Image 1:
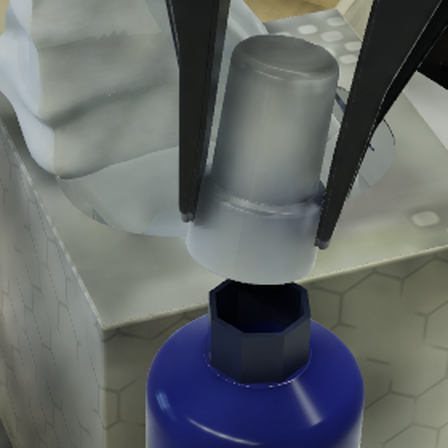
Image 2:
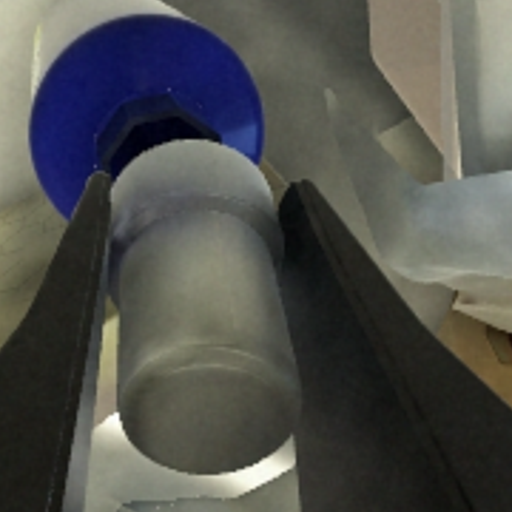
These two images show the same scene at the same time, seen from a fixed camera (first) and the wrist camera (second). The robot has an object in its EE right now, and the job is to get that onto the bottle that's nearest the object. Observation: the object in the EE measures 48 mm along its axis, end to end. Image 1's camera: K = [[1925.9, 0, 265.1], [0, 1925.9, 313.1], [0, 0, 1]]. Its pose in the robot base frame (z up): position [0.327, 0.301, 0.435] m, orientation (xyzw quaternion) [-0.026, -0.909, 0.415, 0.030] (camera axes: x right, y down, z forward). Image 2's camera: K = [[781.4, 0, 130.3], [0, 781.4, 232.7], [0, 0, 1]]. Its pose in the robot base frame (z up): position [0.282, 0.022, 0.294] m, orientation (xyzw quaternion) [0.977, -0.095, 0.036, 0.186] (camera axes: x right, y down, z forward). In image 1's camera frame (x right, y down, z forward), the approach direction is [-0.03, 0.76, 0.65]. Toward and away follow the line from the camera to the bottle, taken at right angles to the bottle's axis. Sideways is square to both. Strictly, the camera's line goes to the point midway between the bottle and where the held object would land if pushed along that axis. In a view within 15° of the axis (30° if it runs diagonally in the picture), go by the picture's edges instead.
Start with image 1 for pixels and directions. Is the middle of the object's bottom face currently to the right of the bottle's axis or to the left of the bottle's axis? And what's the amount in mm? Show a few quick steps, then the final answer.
Leading end at x=250, y=252, bottle at x=259, y=303
Gap along the axis ≈ 10.5 mm
Pushed straight on, it lands at x=249, y=289
Its miss has a component of 10.5 px left
Scale that way ≈ 4.5 px/mm
Offset = 10.5 / 4.5 = 2.3 mm
Answer: left, 2.3 mm

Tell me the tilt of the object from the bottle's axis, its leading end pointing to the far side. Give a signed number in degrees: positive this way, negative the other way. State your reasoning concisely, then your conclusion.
Leading end at x=250, y=252
30 mm back along its center line: x=272, y=129
If it were straight, that would be at x=254, y=141
The difference has a component of 15.7 px to the far side
At about 2.77 px/mm, that's 15.7 / 2.77 = 5.7 mm
Its rear end leans asin(5.7 / 30) = 11° that way, so its leading end points to the near side
Answer: -11

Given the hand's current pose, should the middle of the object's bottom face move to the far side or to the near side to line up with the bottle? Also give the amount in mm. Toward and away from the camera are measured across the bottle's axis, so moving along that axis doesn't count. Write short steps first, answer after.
Image 1: leading end at x=250, y=252, bottle at x=259, y=303
Image 2: leading end at x=189, y=214, bottle at x=165, y=172
Let g be the gap along the axis, d the offset away from image 1's camera, and s the offset to the right in image 1
s ≈ -2.3 mm
In image 1 it looks 11.1 mm out along the axis: 0.76 g + 0.65 d = 11.1
In image 2 it looks 8.4 mm out along the axis: 0.32 g + 0.88 d - 0.36 s = 8.4
Solving: g = 10.5 mm, d = 4.8 mm
Answer: near side, 4.8 mm

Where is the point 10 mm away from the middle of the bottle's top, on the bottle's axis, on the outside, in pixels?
x=260, y=268

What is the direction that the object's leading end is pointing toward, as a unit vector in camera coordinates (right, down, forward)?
[-0.16, 0.86, 0.49]

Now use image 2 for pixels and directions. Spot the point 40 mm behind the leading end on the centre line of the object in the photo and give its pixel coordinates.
x=208, y=375

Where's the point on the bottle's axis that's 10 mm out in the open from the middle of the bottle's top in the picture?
x=173, y=188

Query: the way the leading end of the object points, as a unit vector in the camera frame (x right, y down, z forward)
[0.00, -0.54, 0.84]

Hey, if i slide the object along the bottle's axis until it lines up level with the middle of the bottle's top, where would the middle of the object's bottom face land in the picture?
x=179, y=195
